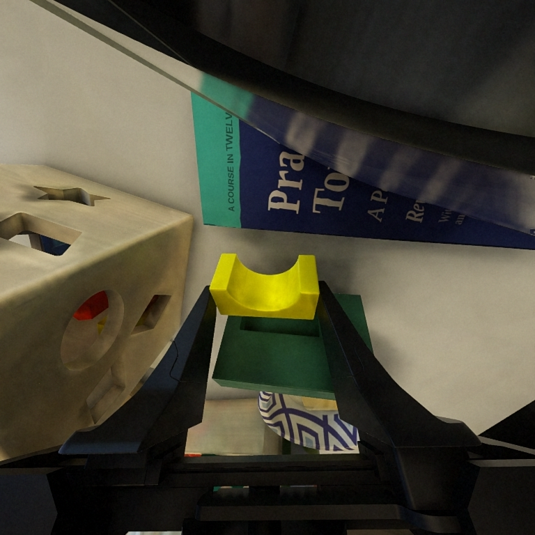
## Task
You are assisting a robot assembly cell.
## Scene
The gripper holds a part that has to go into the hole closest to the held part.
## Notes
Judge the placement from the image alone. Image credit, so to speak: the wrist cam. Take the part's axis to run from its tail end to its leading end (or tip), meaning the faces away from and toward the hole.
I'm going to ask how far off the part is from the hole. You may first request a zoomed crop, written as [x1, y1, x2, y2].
[160, 210, 350, 400]
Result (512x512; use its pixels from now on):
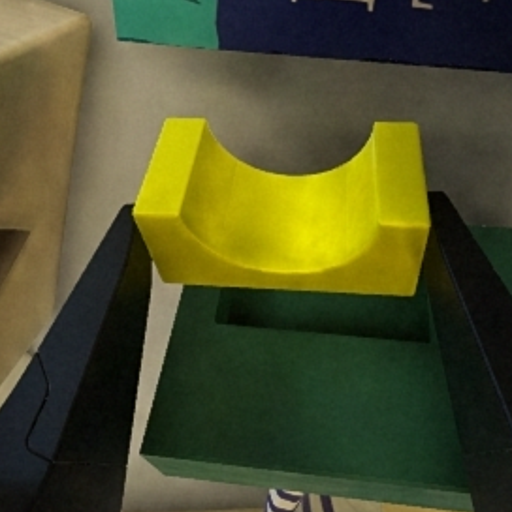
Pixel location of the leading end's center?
[290, 239]
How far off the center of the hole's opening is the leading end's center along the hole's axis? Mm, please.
24.7 mm
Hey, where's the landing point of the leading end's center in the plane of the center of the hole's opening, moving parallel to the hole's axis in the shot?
[294, 284]
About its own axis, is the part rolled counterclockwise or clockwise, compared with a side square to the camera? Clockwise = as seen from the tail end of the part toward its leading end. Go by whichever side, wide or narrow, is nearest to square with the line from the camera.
Clockwise
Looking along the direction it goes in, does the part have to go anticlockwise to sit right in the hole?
No
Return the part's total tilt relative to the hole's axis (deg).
3
